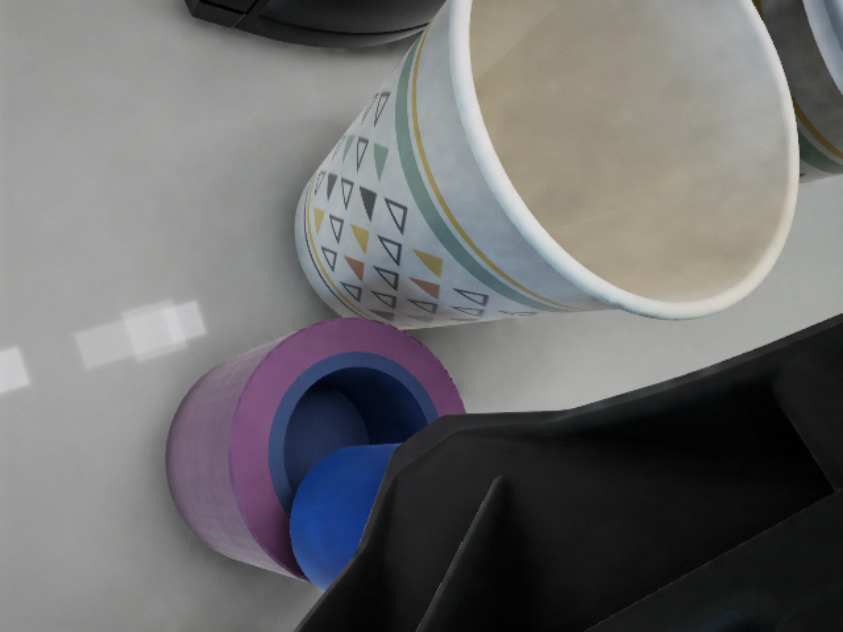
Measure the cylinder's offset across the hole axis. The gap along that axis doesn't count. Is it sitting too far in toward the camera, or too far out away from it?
Too far in toward the camera

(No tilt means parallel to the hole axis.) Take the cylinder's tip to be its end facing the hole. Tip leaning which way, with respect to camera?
Toward the camera.

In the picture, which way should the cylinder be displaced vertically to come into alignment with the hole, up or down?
Up

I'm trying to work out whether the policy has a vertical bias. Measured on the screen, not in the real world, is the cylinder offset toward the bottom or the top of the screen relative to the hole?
Bottom

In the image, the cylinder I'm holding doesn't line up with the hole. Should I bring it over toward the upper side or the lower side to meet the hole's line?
upper
